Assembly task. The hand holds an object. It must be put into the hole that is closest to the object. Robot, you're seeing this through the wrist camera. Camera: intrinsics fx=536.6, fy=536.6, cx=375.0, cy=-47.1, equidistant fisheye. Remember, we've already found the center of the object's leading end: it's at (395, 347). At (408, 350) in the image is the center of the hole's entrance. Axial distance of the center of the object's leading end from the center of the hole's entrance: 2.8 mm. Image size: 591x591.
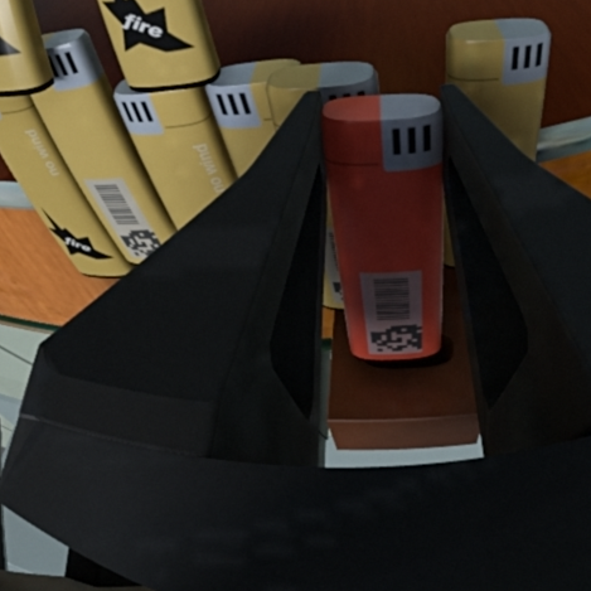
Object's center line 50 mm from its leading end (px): (387, 222)
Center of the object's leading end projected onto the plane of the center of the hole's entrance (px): (396, 352)
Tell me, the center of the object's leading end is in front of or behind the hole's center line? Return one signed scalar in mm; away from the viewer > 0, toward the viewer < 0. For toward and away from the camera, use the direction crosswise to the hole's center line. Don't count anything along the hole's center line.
0
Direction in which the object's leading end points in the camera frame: [0.06, 0.98, 0.21]
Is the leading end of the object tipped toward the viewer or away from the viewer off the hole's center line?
Toward
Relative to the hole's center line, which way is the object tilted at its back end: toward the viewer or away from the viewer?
Away
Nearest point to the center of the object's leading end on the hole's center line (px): (407, 346)
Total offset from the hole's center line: 3 mm
